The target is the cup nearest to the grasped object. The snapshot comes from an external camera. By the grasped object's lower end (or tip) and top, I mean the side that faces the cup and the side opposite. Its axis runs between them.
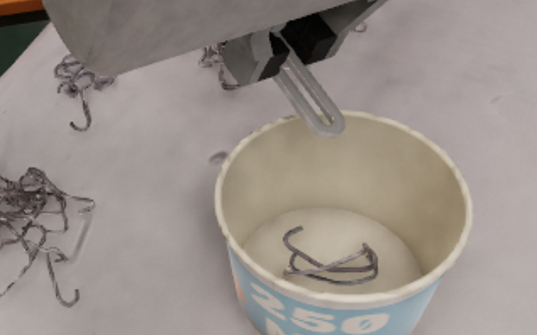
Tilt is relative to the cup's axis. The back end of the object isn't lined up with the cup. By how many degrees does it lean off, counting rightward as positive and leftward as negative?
+19°

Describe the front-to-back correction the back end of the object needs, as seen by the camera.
Leaning away from the camera

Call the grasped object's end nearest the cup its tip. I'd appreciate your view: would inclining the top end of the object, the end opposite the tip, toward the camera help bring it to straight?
No

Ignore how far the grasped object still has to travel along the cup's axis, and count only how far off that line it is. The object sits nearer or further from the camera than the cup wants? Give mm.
Further, 23.1 mm.

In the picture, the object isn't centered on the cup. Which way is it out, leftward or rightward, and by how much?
Leftward, 21.0 mm
